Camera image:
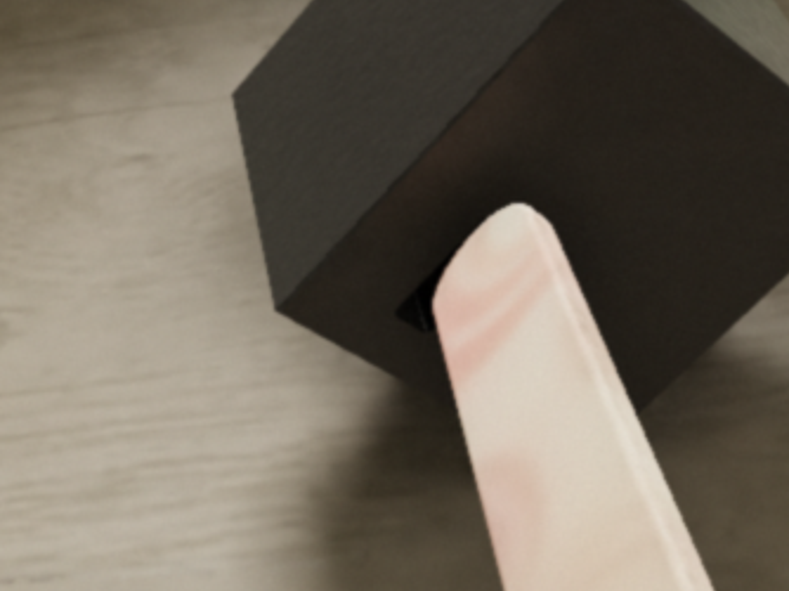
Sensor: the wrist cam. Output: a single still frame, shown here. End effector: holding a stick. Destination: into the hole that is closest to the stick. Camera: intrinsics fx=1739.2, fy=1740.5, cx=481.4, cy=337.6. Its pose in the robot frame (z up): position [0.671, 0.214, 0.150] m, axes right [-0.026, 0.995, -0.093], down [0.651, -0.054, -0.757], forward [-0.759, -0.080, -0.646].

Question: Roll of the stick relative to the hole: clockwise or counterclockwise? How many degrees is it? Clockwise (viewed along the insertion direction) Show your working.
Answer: Across its leading end, its midline runs from [453, 277] to [514, 210]
Matched to the hole, that would run from [454, 278] to [513, 210]
So it's rolled about 2° clockwise
=> 2 degrees clockwise
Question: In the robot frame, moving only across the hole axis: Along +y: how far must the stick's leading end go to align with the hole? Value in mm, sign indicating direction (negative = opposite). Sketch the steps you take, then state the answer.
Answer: Move right ≈ -3.7 mm, along [-0.23, 0.96, 0.17]
Move farther from the camera ≈ 9.7 mm, along [-0.04, 0.16, -0.99]
y: -3.7 × 0.96 + 9.7 × 0.16 = -2.0 mm
=> -2.0
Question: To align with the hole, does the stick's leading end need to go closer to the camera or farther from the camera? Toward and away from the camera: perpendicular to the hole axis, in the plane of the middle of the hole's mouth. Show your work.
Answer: Leading end at [483, 244], hole at [457, 275]
Gap along the axis ≈ 8.7 mm
Pushed straight in, it lands at [466, 195]
Its miss has a component of 72.3 px closer to the camera
Scale that way ≈ 7.49 px/mm
Offset = 72.3 / 7.49 = 9.7 mm
=> Farther
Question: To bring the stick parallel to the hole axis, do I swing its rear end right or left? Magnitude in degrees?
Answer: 1 degree right
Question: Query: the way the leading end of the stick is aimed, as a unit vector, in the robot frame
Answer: [-0.96, -0.18, -0.23]
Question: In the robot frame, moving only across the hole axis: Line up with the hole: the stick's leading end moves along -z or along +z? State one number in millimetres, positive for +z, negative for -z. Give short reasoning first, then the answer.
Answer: Move right ≈ -3.7 mm, along [-0.23, 0.96, 0.17]
Move farther from the camera ≈ 9.7 mm, along [-0.04, 0.16, -0.99]
z: -3.7 × 0.17 + 9.7 × -0.99 = -10.2 mm
=> -10.2
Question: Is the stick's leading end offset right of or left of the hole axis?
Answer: Right
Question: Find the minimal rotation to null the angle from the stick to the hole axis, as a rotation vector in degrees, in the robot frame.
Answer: [-3, 13, 3]
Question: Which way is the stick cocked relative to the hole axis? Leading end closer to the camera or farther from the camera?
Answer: Farther
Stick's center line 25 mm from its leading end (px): [521, 355]
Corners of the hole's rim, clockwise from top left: [488, 213], [523, 236], [427, 335], [391, 314]
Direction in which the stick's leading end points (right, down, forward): [-0.13, -0.44, 0.89]
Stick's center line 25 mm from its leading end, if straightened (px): [543, 405]
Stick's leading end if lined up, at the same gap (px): [474, 325]
